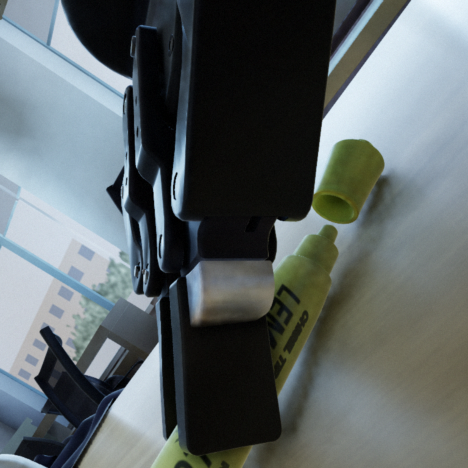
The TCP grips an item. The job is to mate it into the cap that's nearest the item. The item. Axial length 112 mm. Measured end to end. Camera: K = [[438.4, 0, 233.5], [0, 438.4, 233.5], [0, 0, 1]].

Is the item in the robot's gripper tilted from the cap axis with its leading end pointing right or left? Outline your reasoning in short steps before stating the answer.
Leading end at [332, 225]
30 mm back along its center line: [289, 302]
If it were straight, that would be at [294, 307]
The difference has a component of 7.0 px left
At about 3.62 px/mm, that's 7.0 / 3.62 = 1.9 mm
Its back end leans asin(1.9 / 30) = 4° that way, so its leading end points right
=> Right
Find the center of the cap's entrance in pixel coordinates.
[333, 208]
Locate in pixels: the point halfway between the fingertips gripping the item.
[218, 440]
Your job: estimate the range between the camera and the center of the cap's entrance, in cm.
14.2 cm
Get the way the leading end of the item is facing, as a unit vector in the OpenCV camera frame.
[0.51, -0.73, 0.46]
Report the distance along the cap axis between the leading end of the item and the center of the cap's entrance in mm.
5.4 mm
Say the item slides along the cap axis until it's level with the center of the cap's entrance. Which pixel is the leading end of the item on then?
[338, 212]
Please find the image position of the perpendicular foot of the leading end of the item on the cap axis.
[327, 221]
